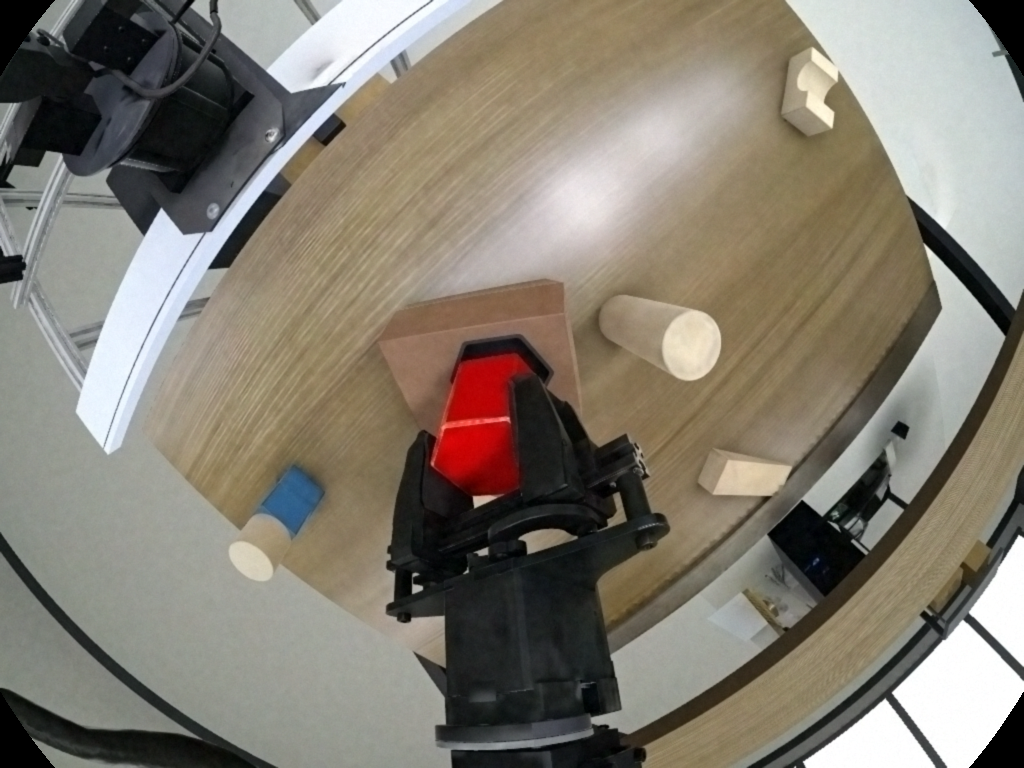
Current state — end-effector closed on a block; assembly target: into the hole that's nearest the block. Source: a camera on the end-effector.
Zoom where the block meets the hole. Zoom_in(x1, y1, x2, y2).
zoom_in(360, 230, 630, 500)
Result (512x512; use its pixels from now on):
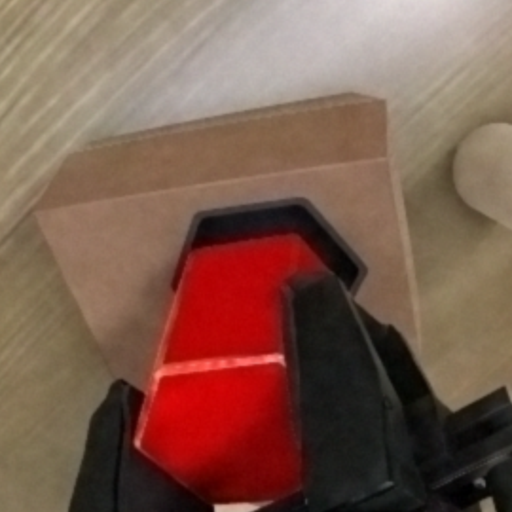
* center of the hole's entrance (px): [267, 278]
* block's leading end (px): [260, 310]
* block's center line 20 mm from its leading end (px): [251, 369]
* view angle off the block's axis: 37°
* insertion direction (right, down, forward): [0.10, -0.64, 0.77]
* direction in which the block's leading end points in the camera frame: [0.07, -0.57, 0.82]
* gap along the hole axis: 14 mm
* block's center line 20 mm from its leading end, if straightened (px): [248, 375]
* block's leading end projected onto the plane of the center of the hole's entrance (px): [268, 271]

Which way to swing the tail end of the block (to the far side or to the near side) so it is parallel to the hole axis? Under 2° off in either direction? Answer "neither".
far side

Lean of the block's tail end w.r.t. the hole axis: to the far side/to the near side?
near side

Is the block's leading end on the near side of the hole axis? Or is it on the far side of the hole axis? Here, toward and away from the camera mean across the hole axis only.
near side

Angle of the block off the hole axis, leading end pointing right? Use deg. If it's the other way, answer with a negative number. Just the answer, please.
-1
